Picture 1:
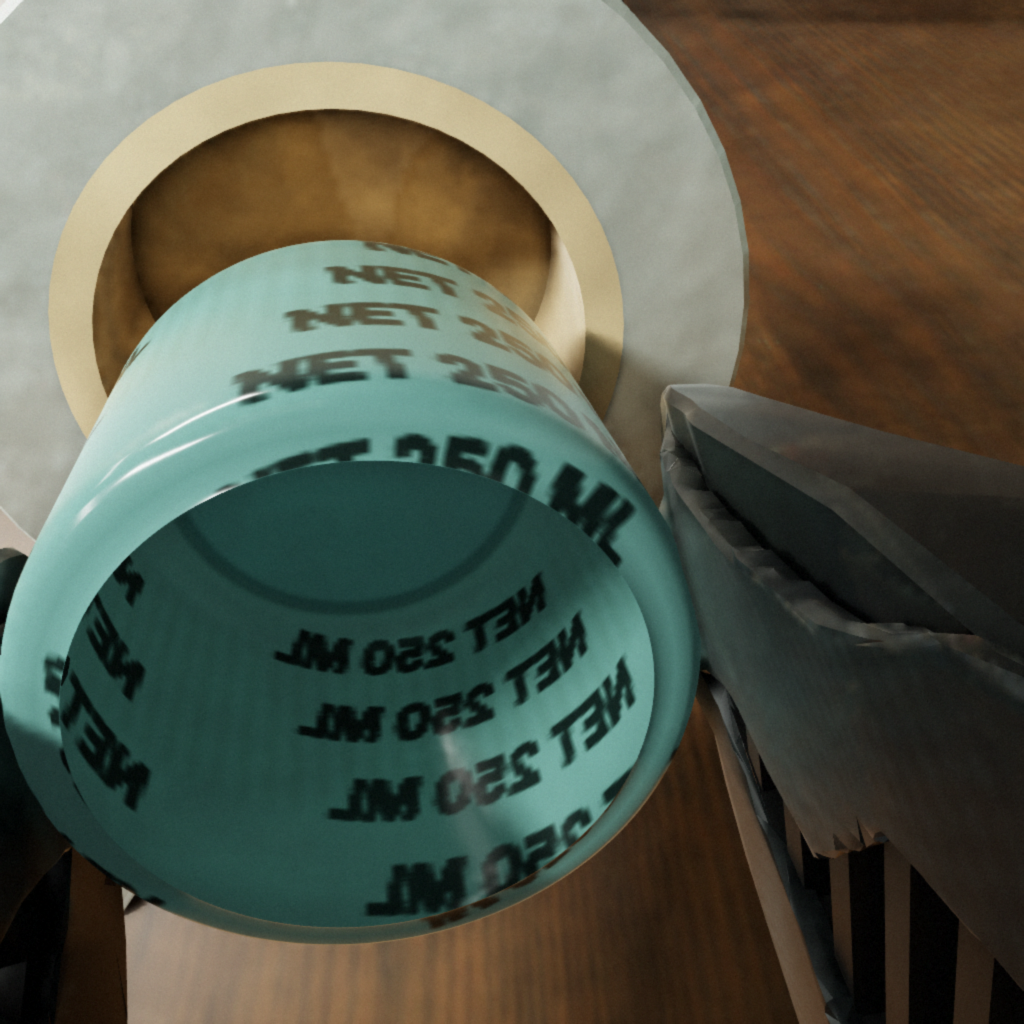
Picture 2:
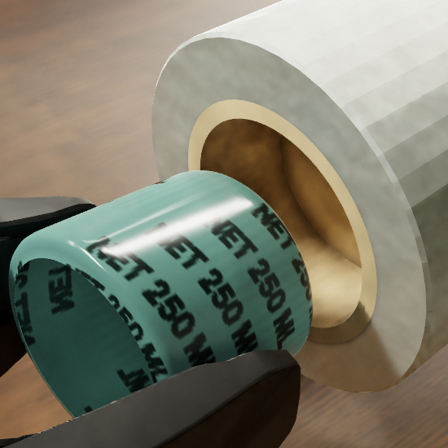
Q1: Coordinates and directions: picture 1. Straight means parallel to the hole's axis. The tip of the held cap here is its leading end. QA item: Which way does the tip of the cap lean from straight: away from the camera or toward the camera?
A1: The tip leans 7° away from the camera.
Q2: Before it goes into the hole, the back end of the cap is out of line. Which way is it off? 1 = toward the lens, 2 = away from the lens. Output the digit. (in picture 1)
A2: 1
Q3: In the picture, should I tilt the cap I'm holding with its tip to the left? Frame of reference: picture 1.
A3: No
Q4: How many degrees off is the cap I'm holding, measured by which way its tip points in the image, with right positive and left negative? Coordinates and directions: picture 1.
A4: -2°
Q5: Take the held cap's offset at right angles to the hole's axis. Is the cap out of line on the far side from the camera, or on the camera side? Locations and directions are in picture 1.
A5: On the far side from the camera, 4.4 mm.
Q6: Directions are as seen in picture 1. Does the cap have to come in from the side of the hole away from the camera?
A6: Yes
